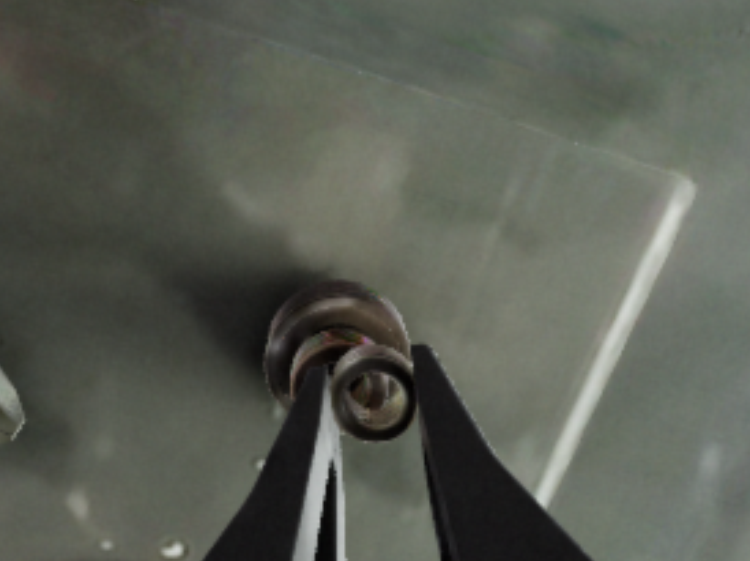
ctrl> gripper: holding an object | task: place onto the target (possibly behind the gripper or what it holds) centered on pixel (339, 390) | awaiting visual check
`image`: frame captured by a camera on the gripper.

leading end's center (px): (373, 384)
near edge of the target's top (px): (334, 344)
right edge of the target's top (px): (389, 385)
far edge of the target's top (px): (344, 434)
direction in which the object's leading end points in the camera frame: [0.07, -0.11, 0.99]
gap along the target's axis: 0.22 cm
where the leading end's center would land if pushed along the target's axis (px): (373, 378)
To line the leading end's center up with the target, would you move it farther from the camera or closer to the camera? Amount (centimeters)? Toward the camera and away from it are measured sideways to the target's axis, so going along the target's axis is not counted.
0.17 cm farther
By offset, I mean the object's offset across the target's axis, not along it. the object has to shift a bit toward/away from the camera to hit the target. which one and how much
away, 1.7 mm
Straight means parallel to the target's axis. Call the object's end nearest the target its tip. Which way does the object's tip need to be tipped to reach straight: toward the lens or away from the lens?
Toward the lens, by 9°.
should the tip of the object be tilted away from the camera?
no
